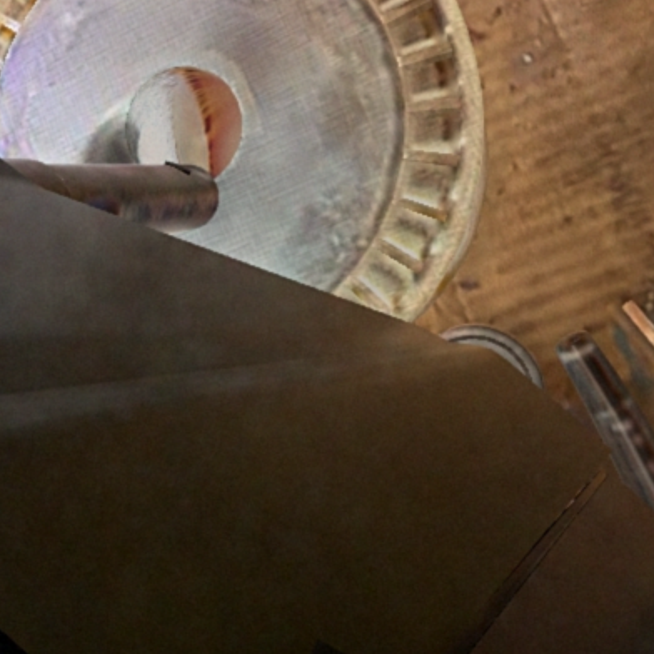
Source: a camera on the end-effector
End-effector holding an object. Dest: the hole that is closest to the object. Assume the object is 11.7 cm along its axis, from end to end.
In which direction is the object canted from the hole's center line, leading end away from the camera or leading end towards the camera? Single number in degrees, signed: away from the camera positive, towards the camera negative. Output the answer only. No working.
2
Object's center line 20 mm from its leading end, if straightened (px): [152, 191]
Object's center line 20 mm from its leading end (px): [154, 200]

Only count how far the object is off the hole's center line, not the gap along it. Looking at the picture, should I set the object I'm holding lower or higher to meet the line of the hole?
higher
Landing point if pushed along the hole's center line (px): [193, 197]

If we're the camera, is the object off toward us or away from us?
toward us

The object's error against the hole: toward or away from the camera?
Toward

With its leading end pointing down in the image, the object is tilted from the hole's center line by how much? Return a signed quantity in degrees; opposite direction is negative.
-5

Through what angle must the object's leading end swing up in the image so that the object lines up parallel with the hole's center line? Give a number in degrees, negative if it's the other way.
-5
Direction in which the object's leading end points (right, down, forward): [0.28, 0.01, 0.96]
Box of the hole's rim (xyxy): [125, 65, 242, 189]
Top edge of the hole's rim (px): [198, 66]
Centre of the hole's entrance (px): [182, 127]
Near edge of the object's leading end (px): [219, 205]
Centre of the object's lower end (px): [188, 196]
